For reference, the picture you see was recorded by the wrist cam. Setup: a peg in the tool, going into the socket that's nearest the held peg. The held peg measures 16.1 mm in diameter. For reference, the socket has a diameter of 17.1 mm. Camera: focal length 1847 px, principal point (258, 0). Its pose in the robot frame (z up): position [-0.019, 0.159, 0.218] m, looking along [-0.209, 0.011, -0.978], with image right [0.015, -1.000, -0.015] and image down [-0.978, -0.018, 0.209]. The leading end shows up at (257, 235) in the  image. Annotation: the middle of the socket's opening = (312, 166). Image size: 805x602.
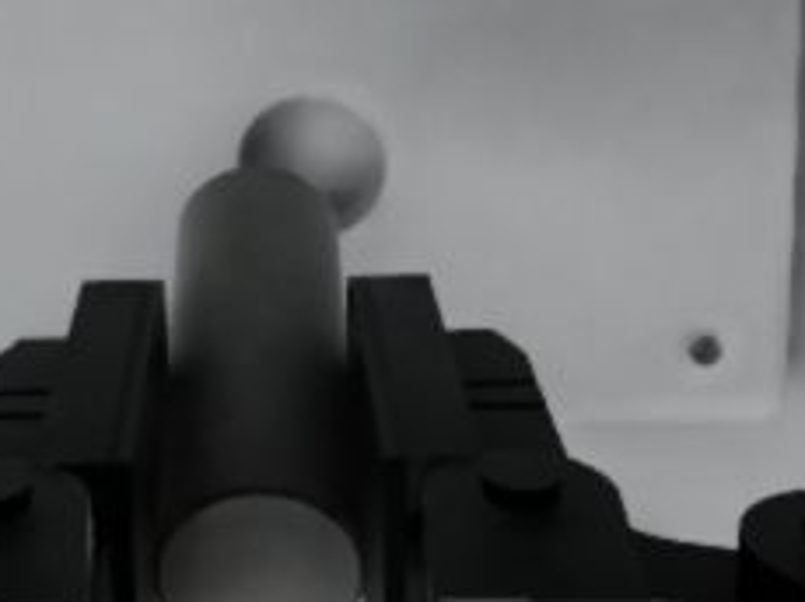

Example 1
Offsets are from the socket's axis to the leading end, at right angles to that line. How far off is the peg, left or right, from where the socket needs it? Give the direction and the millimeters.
5.9 mm left
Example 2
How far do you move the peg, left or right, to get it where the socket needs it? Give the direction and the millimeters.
5.9 mm right
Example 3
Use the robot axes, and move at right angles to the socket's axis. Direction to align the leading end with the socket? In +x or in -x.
-x
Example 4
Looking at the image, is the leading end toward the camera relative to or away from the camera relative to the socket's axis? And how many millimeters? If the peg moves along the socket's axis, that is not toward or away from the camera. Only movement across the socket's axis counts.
toward, 1.9 mm
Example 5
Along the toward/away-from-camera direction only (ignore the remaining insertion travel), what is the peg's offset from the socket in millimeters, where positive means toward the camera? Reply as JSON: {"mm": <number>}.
{"mm": 1.9}
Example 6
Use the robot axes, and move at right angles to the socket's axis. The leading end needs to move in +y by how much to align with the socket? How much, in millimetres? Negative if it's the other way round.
-5.9
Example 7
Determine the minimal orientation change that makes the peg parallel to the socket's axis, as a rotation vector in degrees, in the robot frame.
[-1, 12, 0]
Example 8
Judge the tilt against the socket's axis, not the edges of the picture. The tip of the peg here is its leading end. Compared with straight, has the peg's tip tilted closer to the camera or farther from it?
Closer to the camera.
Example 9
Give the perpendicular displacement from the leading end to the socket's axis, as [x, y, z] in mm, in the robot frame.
[-1.8, -5.9, 0.0]
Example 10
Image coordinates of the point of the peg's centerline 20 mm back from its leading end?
(258, 350)
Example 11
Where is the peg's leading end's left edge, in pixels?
(176, 235)
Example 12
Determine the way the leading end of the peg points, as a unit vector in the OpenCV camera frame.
[0.00, -0.40, 0.92]
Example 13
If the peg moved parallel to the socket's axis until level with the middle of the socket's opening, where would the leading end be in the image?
(261, 150)
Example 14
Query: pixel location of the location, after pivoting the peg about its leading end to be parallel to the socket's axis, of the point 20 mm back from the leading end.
(253, 310)
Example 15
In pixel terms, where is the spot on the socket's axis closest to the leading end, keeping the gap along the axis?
(316, 253)
